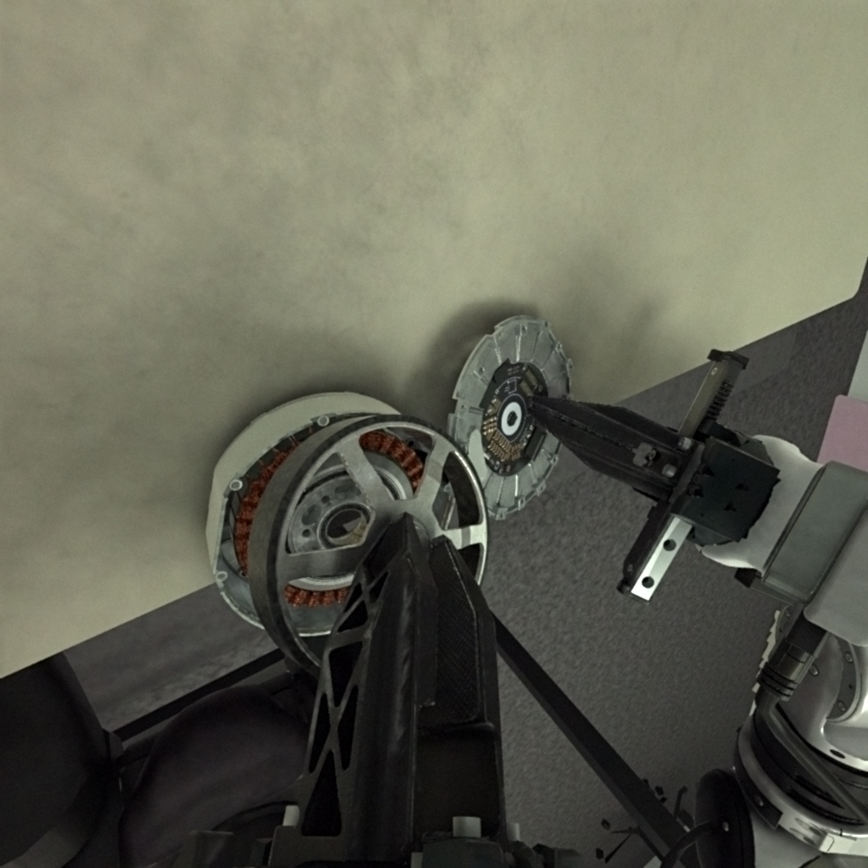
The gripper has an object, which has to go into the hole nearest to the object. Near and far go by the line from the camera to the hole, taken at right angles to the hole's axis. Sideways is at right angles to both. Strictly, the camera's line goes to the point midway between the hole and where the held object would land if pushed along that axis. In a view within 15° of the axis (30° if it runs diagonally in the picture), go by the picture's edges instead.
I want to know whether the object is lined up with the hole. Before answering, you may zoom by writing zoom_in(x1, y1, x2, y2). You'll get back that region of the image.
zoom_in(270, 450, 390, 570)
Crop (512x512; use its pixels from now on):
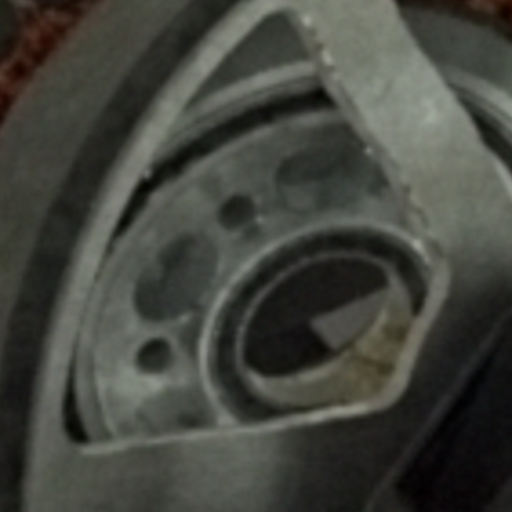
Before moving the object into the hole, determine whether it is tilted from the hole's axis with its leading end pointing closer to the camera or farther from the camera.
farther
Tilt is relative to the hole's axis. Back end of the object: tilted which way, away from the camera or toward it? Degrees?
Toward the camera, 14°
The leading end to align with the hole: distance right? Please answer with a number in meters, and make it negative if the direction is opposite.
-0.0014
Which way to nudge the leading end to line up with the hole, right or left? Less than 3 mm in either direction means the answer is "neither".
neither
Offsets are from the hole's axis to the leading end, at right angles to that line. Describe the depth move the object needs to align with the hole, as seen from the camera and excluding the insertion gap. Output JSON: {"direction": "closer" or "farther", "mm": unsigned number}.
{"direction": "farther", "mm": 2.3}
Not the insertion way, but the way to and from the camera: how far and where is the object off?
2.3 mm too close to the camera
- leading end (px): (372, 372)
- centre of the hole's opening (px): (326, 332)
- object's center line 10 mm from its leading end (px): (437, 388)
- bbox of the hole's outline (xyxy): [243, 258, 405, 406]
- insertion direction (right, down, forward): [-0.49, -0.35, 0.80]
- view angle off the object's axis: 33°
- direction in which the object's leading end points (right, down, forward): [-0.65, 0.04, 0.76]
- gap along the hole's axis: 0.0110 m
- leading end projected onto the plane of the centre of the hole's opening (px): (328, 306)
